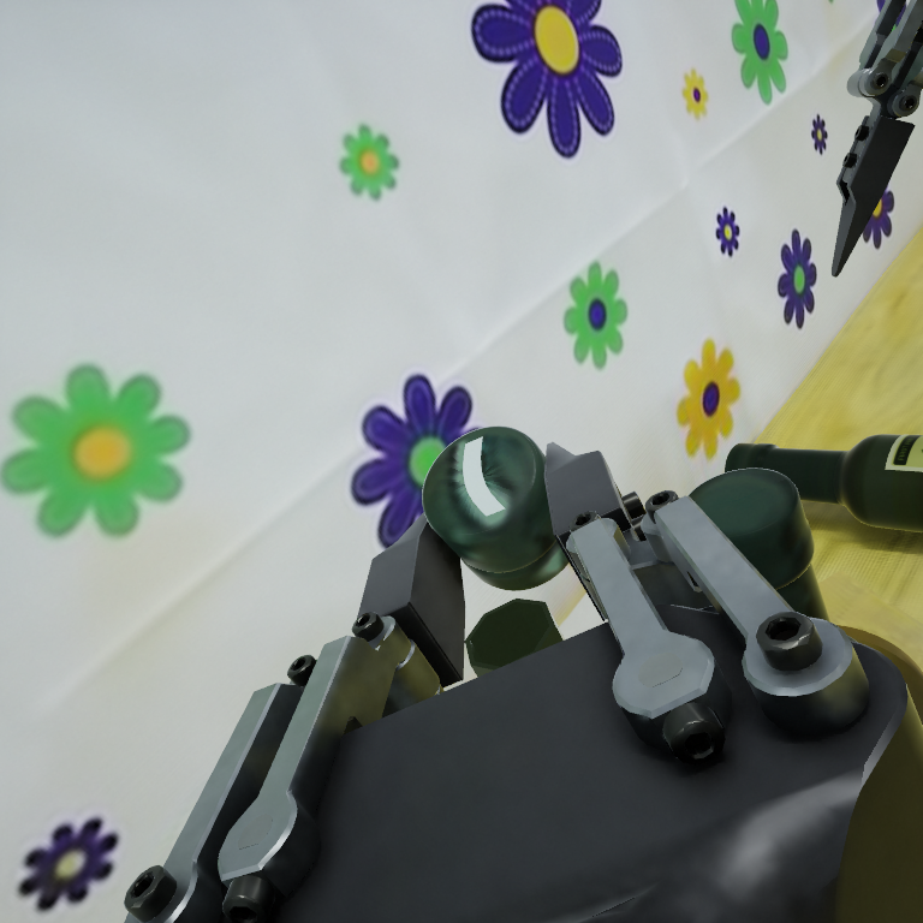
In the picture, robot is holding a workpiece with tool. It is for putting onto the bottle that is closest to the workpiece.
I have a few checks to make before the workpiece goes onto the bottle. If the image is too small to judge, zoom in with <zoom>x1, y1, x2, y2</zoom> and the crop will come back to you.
<zoom>360, 290, 790, 720</zoom>
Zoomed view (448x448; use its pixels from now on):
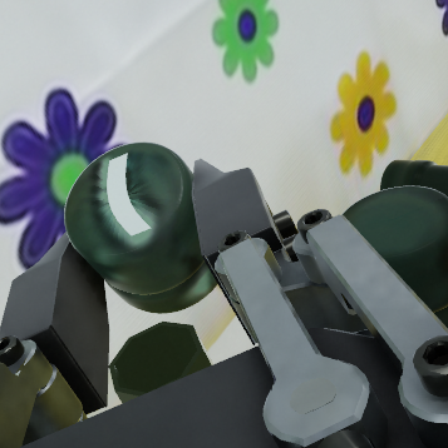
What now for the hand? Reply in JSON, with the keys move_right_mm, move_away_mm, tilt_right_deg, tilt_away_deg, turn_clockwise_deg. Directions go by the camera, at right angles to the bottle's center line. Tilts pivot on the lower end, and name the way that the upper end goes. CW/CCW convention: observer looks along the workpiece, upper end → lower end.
{"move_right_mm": -16.0, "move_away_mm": -0.8, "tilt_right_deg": 8, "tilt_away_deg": 22, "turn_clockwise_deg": 0}
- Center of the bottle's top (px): (154,357)
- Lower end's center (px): (172,256)
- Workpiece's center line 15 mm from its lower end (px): (147,226)
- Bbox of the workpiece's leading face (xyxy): [115, 202, 233, 315]
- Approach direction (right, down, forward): [0.43, 0.80, 0.42]
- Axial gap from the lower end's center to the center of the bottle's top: 0.023 m
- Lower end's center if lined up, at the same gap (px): (115,289)
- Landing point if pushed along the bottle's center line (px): (208,325)
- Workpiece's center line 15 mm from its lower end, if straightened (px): (147,208)
